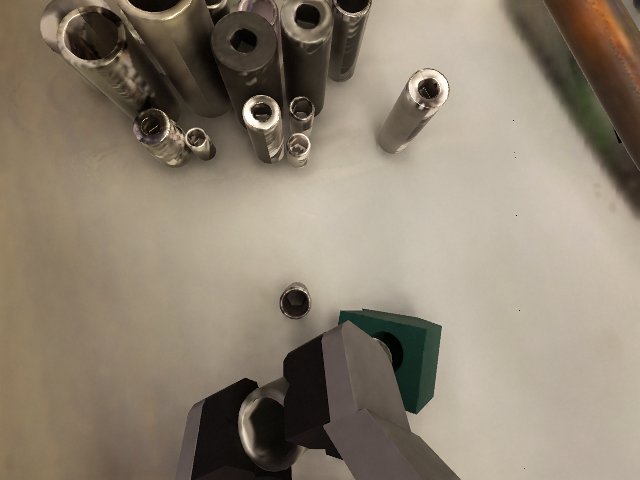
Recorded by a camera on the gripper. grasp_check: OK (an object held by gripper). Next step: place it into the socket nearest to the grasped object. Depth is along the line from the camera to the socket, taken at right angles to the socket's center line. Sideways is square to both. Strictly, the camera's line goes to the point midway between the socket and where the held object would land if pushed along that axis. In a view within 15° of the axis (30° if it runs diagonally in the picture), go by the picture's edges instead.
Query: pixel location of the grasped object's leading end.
(372, 358)
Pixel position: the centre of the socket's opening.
(383, 352)
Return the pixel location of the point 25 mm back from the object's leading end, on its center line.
(346, 376)
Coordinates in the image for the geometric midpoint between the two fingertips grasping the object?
(286, 368)
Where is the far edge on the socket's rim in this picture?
(365, 358)
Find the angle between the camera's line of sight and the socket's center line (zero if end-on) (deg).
20
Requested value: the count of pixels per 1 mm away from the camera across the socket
2.3
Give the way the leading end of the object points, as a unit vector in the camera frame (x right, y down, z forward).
[0.44, 0.11, 0.89]
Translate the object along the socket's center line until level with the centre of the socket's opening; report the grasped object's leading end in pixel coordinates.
(393, 351)
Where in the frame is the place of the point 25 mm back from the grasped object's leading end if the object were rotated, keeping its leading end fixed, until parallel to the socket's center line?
(341, 368)
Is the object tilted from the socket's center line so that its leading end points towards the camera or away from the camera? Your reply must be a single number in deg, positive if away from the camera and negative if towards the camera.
1
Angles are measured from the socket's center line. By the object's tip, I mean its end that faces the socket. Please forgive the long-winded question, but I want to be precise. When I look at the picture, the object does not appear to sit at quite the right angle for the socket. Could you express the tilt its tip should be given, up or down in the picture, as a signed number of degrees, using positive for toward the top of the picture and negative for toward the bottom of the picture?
-5°
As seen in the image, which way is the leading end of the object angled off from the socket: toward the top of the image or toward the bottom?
top
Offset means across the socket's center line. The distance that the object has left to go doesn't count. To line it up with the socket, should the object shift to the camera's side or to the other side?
the other side
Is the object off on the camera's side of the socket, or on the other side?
the camera's side
